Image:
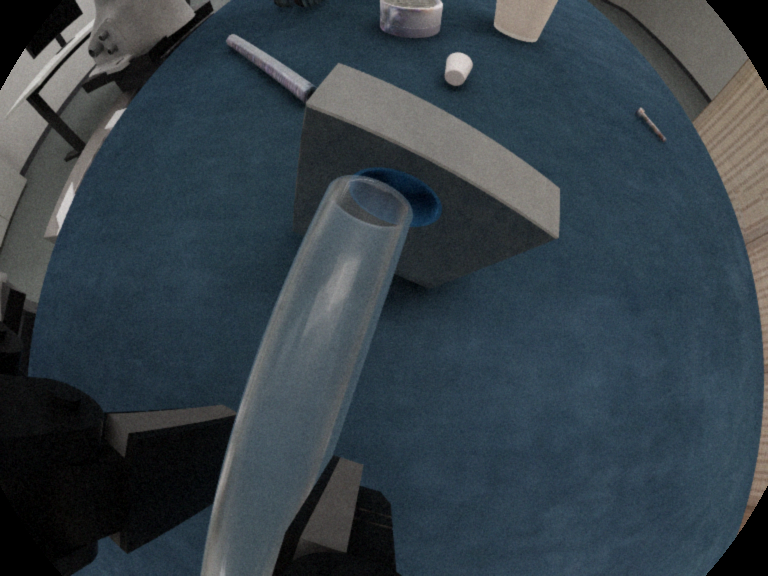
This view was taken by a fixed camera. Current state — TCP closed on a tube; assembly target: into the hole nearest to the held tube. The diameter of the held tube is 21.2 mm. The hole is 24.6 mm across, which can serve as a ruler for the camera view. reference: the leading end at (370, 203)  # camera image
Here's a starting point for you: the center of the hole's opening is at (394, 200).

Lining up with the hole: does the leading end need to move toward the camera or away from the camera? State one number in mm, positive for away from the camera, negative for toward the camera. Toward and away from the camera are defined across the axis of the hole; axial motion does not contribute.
8.7

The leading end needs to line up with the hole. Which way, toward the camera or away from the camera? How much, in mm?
Away, 8.7 mm

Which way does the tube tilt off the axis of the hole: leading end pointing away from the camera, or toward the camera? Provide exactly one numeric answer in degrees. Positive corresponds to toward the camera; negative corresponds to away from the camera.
0
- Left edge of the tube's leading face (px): (328, 188)
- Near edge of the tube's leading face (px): (377, 178)
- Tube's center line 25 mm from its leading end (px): (330, 302)
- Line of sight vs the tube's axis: 60 deg
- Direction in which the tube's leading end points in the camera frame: [0.31, -0.91, 0.28]
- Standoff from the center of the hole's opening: 8.8 mm
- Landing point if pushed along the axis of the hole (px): (381, 175)
